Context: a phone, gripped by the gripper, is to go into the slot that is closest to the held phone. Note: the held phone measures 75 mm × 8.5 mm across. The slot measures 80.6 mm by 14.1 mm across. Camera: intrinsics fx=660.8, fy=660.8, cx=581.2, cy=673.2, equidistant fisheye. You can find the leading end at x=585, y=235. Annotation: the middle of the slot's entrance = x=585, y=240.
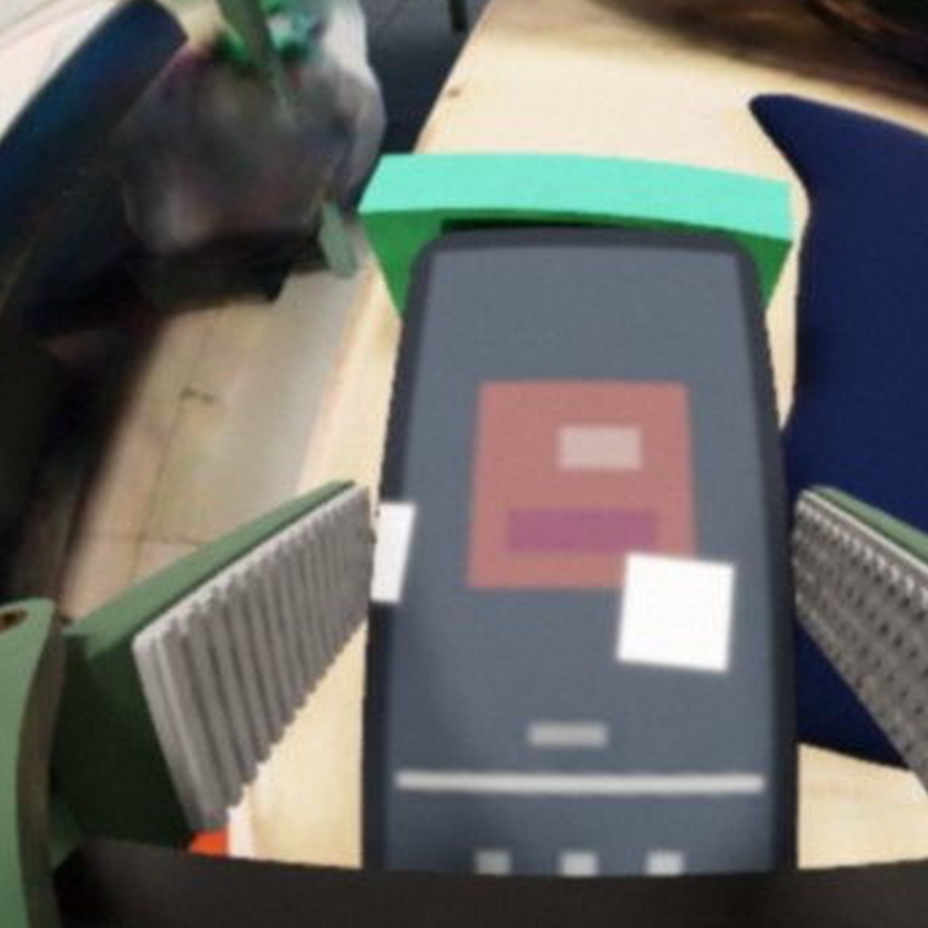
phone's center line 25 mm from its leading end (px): x=584, y=318
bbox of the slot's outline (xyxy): [437, 218, 738, 274]
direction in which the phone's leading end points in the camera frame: [0.01, -0.99, 0.13]
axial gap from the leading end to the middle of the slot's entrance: 24 mm
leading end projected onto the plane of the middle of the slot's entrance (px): x=596, y=172
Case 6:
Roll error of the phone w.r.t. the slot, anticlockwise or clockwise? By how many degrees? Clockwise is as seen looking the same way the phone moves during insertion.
0 degrees
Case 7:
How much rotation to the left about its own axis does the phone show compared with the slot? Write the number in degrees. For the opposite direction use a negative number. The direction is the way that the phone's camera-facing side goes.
0
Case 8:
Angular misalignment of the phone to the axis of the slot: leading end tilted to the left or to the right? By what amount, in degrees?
left, 6 degrees
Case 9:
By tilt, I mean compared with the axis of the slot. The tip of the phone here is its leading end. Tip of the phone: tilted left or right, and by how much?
Left by 6°
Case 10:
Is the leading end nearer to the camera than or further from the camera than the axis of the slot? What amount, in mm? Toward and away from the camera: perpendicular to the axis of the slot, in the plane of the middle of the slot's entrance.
nearer, 25 mm
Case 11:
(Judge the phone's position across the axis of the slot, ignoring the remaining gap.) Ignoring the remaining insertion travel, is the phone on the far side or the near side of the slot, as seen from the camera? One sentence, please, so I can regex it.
It is on the near side.
